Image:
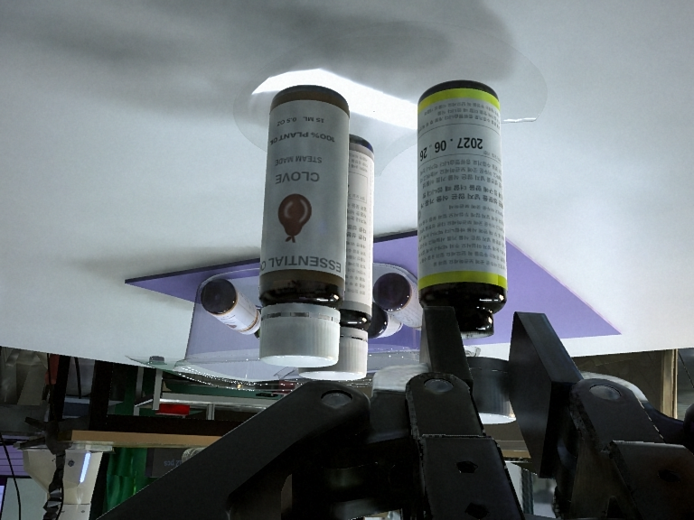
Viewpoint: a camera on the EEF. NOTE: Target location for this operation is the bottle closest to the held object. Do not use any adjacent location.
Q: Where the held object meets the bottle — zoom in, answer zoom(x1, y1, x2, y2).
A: zoom(410, 260, 570, 420)
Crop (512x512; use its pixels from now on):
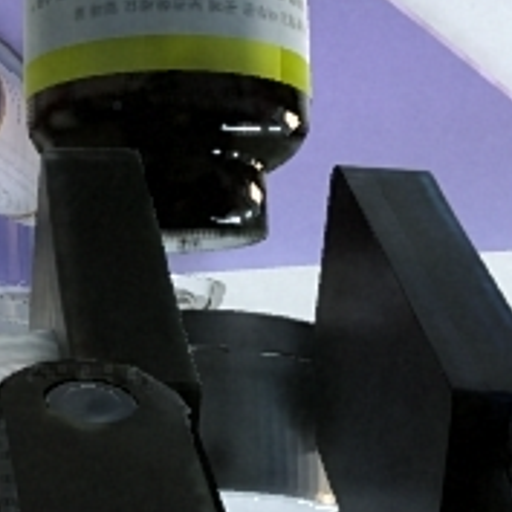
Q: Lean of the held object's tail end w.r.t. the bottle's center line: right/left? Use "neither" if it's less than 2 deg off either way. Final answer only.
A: neither
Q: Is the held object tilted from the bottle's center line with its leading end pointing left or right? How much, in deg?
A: right, 1 deg
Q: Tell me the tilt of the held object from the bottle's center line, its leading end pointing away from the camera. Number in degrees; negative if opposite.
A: 3
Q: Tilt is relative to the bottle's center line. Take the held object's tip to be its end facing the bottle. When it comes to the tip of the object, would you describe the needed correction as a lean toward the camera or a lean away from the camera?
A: Toward
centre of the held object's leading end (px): (202, 334)
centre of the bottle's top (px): (169, 236)
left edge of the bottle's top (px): (70, 236)
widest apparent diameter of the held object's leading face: 271 px
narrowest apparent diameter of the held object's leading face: 51 px
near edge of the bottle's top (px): (168, 217)
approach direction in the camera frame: [0.03, -0.96, 0.29]
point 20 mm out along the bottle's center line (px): (175, 483)
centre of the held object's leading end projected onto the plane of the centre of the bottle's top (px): (199, 231)
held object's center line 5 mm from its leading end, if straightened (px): (204, 397)
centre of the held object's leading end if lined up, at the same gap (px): (171, 338)
